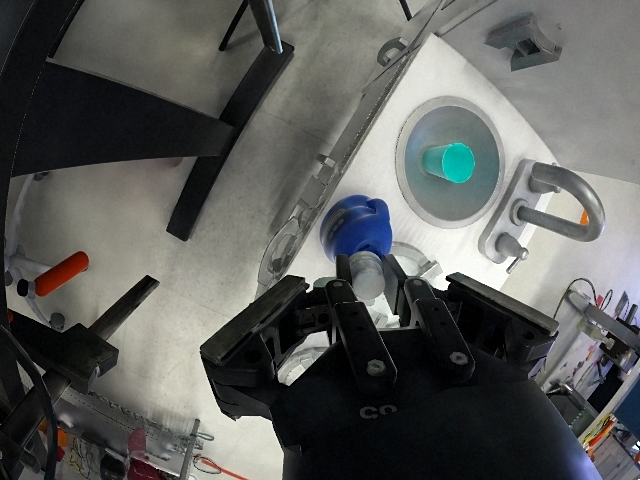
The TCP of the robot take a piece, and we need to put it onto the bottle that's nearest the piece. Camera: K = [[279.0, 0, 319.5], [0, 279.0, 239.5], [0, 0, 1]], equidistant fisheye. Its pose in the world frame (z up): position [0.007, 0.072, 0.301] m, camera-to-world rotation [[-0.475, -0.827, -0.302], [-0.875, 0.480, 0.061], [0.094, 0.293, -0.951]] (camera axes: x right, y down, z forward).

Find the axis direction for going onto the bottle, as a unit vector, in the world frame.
[0.00, 0.00, -1.00]

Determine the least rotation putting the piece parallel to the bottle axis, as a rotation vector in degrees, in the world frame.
[5, -1, 0]

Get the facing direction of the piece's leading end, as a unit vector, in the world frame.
[-0.02, -0.09, -1.00]

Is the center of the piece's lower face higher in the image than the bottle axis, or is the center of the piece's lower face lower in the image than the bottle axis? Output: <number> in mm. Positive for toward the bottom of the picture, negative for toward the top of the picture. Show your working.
Leading end at (363, 268), bottle at (370, 259)
Gap along the axis ≈ 31.3 mm
Pushed straight on, it lands at (353, 252)
Its miss has a component of 7.7 px toward the top of the picture
Scale that way ≈ 1.26 px/mm
Offset = 7.7 / 1.26 = 6.1 mm
=> -6.1

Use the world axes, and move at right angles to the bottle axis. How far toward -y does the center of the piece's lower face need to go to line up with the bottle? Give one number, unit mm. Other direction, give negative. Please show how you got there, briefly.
Move to the right ≈ 13.9 mm, along [-0.48, -0.88, 0.00]
Move toward the bottom of the picture ≈ 6.1 mm, along [-0.88, 0.48, 0.00]
y: 13.9 × -0.88 + 6.1 × 0.48 = -9.3 mm
=> 9.3

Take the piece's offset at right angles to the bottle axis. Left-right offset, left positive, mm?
13.9 mm

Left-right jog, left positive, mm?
-13.9 mm

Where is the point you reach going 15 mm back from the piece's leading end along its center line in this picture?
(367, 279)

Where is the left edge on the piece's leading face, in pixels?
(343, 268)

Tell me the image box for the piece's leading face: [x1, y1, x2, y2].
[343, 250, 382, 285]

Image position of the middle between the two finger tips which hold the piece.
(364, 268)

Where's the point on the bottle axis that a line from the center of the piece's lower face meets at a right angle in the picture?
(383, 276)

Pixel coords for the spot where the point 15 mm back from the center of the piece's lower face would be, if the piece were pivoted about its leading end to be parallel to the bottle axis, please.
(369, 278)
